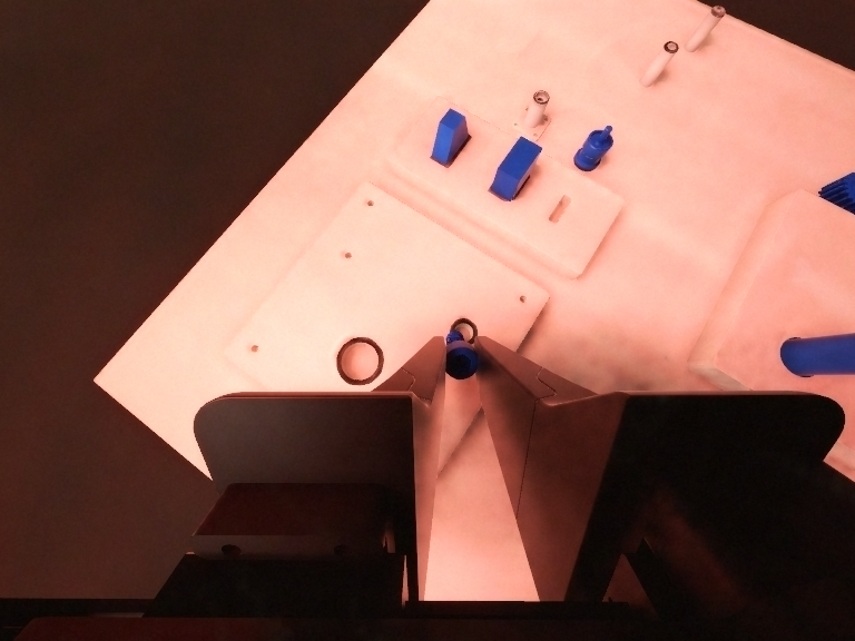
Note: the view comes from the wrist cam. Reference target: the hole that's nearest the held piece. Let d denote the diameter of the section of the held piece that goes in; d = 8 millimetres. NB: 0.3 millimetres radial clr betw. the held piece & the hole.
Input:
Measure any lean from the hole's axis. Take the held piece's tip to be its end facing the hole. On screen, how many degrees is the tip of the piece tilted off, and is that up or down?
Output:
26°, up
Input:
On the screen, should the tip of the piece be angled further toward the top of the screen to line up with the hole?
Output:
No
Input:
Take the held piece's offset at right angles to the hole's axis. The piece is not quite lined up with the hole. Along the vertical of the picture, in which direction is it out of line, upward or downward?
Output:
Downward
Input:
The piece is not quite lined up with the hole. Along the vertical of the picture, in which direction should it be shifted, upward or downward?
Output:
Upward
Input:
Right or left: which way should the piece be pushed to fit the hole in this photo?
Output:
It should be pushed to the right.
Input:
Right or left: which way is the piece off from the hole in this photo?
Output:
It's off to the left.
